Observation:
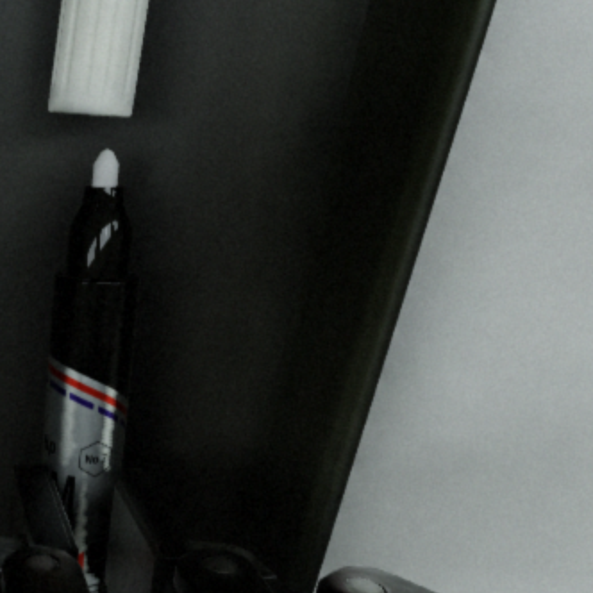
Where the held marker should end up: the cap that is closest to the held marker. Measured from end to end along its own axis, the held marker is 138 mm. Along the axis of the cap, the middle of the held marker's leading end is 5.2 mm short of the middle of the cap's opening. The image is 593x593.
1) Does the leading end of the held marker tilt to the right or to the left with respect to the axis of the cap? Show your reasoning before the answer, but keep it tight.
Leading end at [107, 148]
50 mm back along its center line: [84, 427]
If it were straight, that would be at [66, 423]
The difference has a component of 17.9 px to the right
At about 5.32 px/mm, that's 17.9 / 5.32 = 3.4 mm
Its back end leans asin(3.4 / 50) = 4° that way, so its leading end points to the left
Answer: Left
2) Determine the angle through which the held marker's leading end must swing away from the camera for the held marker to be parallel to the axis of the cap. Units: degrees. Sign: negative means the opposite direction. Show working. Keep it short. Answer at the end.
Leading end at [107, 148]
50 mm back along its center line: [84, 427]
If it were straight, that would be at [66, 423]
The difference has a component of 2.4 px nearer to the camera
At about 1.83 px/mm, that's 2.4 / 1.83 = 1.3 mm
Its back end leans asin(1.3 / 50) = 1° that way, so its leading end points further from the camera
Answer: -1
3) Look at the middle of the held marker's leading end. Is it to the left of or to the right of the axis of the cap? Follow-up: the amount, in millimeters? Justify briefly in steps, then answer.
Leading end at [107, 148], cap at [88, 114]
Gap along the axis ≈ 5.2 mm
Pushed straight in, it lands at [112, 115]
Its miss has a component of 23.5 px to the right
Scale that way ≈ 6.14 px/mm
Offset = 23.5 / 6.14 = 3.8 mm
Answer: Right, 3.8 mm
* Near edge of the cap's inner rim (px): [88, 114]
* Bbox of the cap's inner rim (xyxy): [53, 111, 125, 116]
